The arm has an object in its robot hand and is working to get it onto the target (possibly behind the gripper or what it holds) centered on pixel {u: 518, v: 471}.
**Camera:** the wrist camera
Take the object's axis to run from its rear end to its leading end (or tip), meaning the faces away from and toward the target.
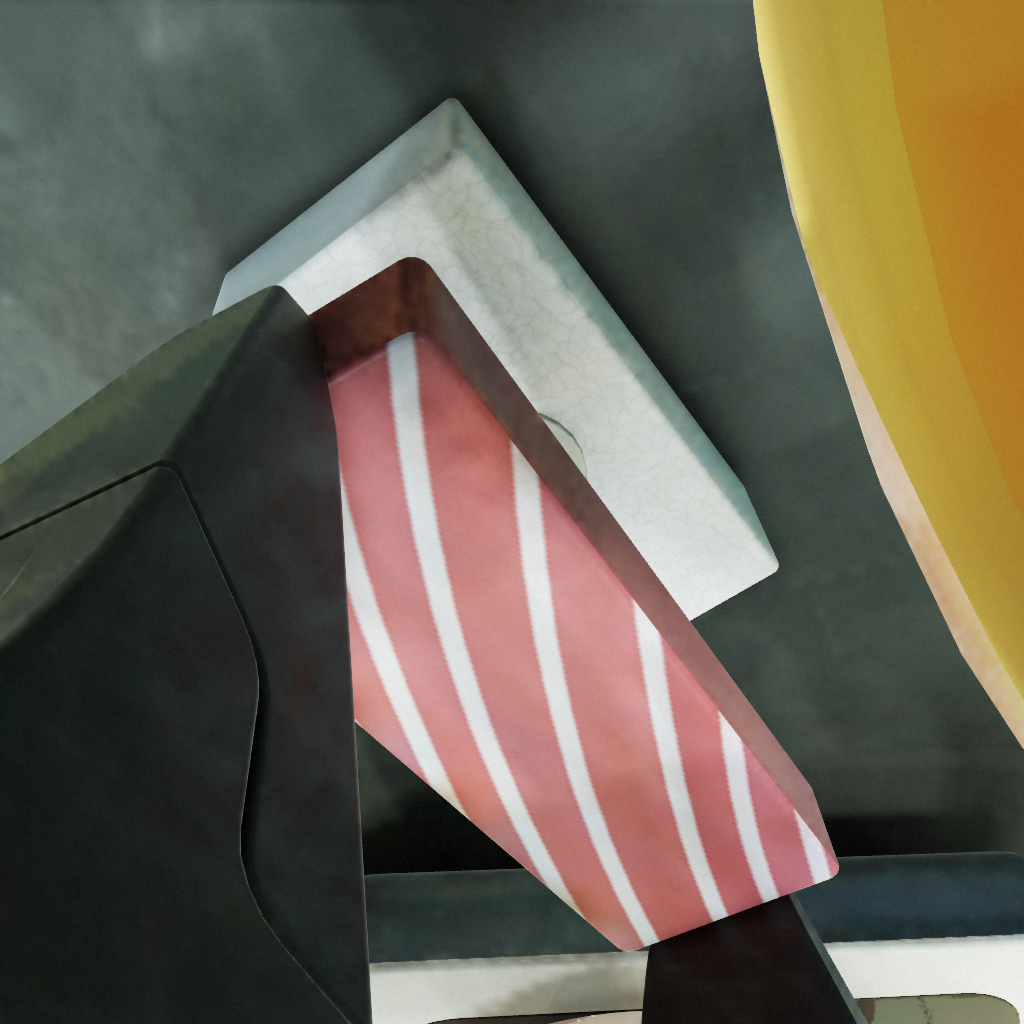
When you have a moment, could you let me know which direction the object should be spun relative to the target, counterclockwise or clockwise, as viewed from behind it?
Counterclockwise
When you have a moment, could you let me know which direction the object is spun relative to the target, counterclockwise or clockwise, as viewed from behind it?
Clockwise
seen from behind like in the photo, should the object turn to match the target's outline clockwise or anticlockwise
anticlockwise
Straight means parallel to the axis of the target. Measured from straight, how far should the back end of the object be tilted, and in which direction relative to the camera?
5°, toward the camera
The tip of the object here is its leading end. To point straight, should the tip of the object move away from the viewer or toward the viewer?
away
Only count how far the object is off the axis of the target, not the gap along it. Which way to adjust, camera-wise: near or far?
Far.
